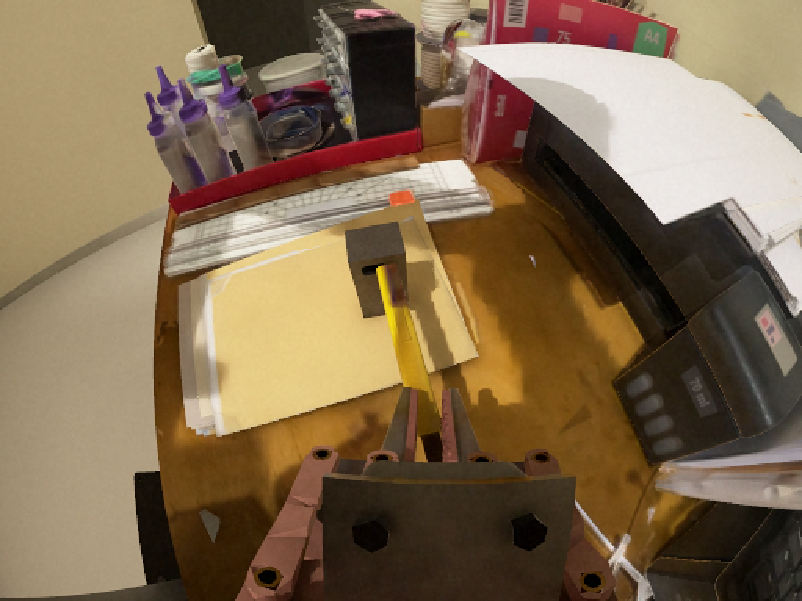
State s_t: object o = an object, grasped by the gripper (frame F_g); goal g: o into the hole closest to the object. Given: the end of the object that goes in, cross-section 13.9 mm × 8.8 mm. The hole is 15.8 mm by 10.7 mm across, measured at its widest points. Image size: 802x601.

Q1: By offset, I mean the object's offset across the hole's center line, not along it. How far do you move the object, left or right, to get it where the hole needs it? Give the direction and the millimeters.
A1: 8.2 mm left
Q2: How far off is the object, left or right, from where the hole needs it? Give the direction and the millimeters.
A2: 8.2 mm right
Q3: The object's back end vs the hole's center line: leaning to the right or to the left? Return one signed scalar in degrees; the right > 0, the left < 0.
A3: 2.5
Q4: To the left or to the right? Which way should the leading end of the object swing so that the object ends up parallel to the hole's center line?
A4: right
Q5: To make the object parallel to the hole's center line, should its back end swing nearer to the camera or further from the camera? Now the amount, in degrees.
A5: further, 6.5 degrees
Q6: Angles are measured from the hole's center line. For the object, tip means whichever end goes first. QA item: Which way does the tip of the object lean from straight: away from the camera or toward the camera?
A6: The tip leans 6.5° away from the camera.
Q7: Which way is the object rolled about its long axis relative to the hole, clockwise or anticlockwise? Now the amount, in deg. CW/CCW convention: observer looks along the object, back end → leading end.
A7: Can't tell exactly from this view: somewhere between 6.0 degrees clockwise and 23.0 degrees anticlockwise. I'd look again from closer, or from another side.
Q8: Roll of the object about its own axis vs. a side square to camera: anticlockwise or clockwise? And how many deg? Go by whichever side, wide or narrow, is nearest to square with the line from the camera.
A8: Can't tell exactly from this view: probably between 20.0 degrees clockwise and 10.0 degrees anticlockwise. I'd look again from closer, or from another side.
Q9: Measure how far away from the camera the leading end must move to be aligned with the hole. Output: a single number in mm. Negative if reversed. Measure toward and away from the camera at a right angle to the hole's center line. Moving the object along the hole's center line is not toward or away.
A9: 1.7
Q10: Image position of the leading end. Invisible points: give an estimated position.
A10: (386, 267)
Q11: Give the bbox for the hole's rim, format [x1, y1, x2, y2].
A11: [360, 262, 386, 276]
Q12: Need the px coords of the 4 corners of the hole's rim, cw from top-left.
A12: (360, 266), (384, 262), (386, 272), (363, 276)
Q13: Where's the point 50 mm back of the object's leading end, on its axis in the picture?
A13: (402, 330)
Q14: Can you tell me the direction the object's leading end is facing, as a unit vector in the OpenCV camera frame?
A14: [-0.21, -0.77, 0.61]
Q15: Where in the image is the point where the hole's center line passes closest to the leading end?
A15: (374, 271)
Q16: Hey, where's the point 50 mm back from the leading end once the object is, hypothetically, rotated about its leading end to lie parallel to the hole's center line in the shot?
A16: (399, 335)
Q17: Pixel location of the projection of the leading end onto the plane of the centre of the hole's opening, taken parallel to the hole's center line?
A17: (385, 265)
